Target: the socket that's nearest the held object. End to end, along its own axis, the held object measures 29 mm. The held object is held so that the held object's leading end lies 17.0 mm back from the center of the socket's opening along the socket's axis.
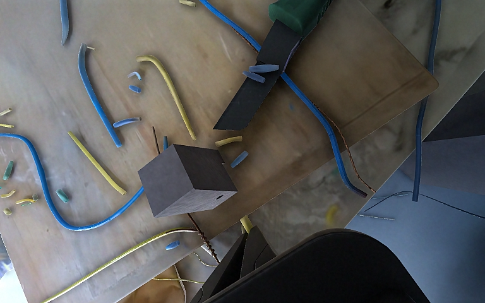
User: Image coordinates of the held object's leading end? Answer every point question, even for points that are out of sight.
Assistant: (243, 217)
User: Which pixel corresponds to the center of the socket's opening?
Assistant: (220, 197)
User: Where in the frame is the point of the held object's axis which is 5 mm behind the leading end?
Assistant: (248, 225)
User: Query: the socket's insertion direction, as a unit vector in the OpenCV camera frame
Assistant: [-0.51, -0.78, 0.37]
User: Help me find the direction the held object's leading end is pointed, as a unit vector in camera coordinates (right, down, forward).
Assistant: [-0.51, -0.77, 0.38]
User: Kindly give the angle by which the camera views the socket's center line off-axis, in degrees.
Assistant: 77 degrees
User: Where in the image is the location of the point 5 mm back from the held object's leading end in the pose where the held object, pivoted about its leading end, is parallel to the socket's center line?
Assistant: (248, 225)
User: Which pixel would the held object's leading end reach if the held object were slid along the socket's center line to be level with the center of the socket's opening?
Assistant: (228, 190)
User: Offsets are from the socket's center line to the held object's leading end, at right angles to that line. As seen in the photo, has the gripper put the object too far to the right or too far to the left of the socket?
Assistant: It has put it too far to the right.
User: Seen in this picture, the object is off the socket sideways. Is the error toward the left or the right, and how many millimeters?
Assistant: Toward the right, 6.0 mm
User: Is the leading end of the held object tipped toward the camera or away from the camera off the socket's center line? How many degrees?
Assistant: Hard to tell from this view: probably between 19 degrees toward and 13 degrees away. I'd look again from closer, or from another side.
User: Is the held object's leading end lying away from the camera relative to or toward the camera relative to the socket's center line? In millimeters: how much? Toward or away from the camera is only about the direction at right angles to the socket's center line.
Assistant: Can't tell exactly from this view: probably between 7.0 mm toward and 4.0 mm away. I'd look again from closer, or from another side.
